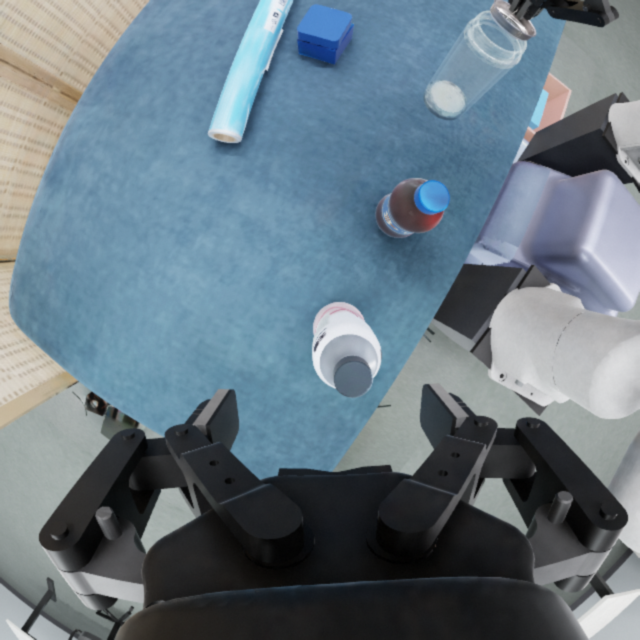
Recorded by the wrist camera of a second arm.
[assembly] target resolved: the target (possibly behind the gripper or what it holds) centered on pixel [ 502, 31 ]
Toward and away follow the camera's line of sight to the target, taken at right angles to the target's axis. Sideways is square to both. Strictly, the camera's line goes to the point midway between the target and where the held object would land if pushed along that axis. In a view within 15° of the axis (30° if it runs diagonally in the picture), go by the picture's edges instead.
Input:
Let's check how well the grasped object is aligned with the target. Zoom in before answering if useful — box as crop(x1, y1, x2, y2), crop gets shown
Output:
crop(460, 0, 560, 100)
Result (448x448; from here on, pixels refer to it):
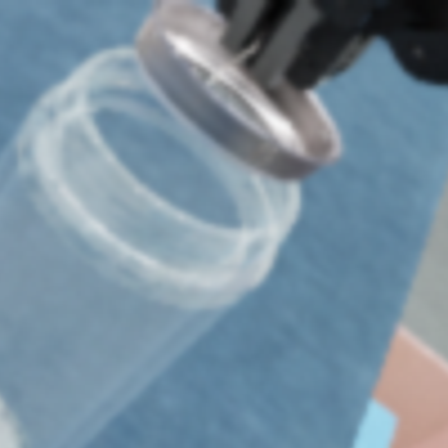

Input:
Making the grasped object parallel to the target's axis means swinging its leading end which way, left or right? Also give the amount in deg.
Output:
3° right

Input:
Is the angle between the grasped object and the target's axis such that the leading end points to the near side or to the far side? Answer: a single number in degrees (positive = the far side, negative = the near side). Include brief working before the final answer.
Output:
Leading end at x=213, y=114
10 mm back along its center line: x=238, y=89
If it were straight, that would be at x=233, y=91
The difference has a component of 6.0 px to the far side
At about 2.29 px/mm, that's 6.0 / 2.29 = 2.6 mm
Its tail end leans asin(2.6 / 10) = 15° that way, so its leading end points to the near side
Answer: -15
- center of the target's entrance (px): x=192, y=139
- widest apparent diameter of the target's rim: 232 px
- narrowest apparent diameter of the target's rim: 122 px
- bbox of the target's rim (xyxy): [89, 56, 289, 229]
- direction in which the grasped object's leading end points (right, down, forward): [-0.19, 0.00, 0.98]
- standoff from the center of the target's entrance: 9.1 mm
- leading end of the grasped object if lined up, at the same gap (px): x=210, y=119
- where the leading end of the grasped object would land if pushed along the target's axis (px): x=195, y=134
